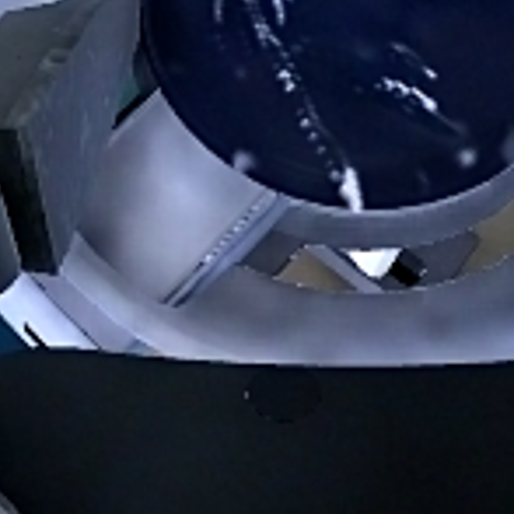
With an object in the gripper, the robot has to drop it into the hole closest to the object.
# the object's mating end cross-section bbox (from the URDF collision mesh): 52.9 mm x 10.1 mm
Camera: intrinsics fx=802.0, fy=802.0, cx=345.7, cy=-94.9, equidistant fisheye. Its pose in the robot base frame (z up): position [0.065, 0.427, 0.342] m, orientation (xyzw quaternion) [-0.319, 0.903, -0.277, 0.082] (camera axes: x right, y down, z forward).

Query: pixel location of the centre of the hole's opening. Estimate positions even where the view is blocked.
[367, 238]
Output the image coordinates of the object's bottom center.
[332, 229]
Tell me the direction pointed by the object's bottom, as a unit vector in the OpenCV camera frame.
[-0.04, 0.57, 0.82]
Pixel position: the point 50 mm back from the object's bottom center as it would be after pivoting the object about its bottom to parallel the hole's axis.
[334, 202]
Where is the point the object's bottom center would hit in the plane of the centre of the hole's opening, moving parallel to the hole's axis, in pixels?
[331, 238]
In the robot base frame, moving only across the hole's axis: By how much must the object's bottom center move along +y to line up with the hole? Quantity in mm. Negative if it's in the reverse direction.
-9
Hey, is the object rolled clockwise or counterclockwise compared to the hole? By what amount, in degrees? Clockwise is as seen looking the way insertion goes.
Clockwise, 2 degrees
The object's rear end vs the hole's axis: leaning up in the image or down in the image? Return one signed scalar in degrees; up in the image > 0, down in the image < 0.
1
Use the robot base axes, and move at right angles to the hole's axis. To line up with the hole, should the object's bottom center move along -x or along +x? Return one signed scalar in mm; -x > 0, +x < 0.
11
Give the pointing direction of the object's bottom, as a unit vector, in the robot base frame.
[0.00, 0.03, -1.00]
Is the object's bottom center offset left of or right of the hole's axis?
Left
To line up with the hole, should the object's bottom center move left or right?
Right
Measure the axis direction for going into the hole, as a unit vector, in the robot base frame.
[0.00, 0.00, -1.00]
